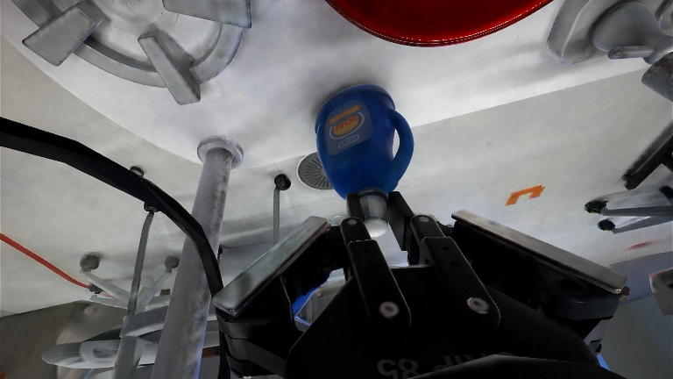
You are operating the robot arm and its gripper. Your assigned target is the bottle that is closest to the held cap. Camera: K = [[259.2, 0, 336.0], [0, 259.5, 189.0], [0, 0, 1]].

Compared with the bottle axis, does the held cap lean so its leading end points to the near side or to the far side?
far side

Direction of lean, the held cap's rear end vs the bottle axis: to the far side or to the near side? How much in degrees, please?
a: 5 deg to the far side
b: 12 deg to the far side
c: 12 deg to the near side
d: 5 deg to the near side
c

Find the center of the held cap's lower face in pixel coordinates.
(370, 201)

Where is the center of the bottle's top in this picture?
(368, 195)

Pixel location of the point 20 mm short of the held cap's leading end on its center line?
(372, 223)

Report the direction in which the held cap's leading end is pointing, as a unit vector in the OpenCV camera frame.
[0.01, -0.67, 0.75]

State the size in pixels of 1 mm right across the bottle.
1.4

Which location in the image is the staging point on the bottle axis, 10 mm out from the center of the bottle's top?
(371, 207)

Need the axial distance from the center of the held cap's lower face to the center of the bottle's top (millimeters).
4.9 mm

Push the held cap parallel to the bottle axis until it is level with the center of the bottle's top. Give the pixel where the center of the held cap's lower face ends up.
(368, 195)

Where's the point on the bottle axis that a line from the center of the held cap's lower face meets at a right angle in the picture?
(370, 201)

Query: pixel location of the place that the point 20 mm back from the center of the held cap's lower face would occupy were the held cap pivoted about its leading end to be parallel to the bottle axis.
(375, 226)
